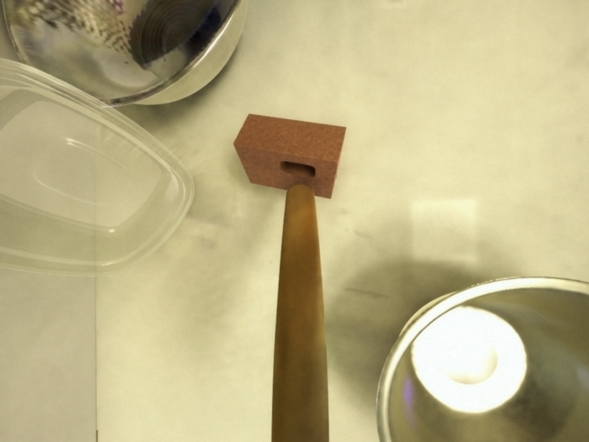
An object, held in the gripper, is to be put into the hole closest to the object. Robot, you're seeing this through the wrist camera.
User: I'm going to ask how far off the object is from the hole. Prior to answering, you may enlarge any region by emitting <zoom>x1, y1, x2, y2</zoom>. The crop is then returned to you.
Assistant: <zoom>180, 150, 370, 340</zoom>
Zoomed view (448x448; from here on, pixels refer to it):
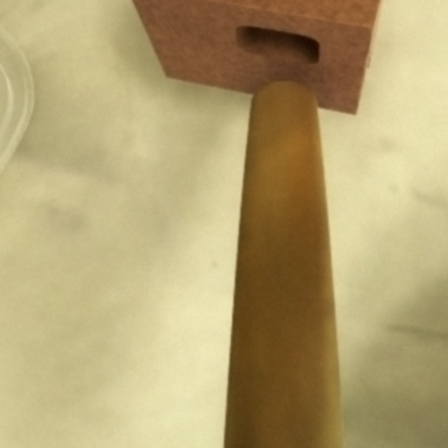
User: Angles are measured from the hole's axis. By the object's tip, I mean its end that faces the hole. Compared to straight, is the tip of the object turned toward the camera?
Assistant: No
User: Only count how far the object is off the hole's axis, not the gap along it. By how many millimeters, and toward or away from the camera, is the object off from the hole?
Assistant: 11.6 mm away from the camera.
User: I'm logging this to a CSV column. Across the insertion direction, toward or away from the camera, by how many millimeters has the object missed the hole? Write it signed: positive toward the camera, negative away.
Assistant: -11.6
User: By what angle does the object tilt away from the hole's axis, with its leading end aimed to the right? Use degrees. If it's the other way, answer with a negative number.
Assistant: -12
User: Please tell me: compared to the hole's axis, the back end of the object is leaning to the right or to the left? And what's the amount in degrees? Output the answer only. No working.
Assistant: right, 12°
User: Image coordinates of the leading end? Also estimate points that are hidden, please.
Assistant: [284, 91]
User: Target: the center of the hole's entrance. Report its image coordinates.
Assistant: [277, 45]
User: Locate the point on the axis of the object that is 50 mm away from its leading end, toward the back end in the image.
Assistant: [283, 225]
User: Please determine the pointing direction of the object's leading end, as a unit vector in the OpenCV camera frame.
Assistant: [0.02, -0.81, 0.59]
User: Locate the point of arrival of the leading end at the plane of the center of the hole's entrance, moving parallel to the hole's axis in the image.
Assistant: [290, 72]
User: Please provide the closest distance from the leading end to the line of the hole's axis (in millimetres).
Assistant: 13.3 mm
